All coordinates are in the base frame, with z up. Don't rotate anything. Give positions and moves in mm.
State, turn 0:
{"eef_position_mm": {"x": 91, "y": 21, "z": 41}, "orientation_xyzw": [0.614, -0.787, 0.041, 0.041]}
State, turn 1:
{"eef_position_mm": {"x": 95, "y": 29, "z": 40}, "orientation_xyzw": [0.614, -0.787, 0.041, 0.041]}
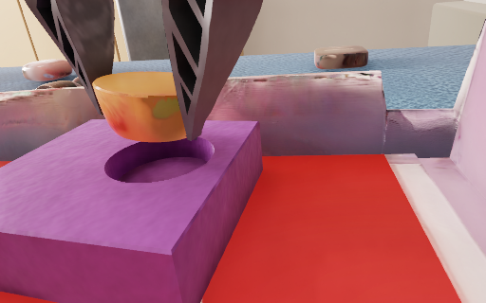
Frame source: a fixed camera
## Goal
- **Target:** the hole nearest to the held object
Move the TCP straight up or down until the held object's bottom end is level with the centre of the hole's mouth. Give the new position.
{"x": 95, "y": 29, "z": 31}

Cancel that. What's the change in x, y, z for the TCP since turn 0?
{"x": 4, "y": 8, "z": -1}

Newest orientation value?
[0.614, -0.787, 0.041, 0.041]
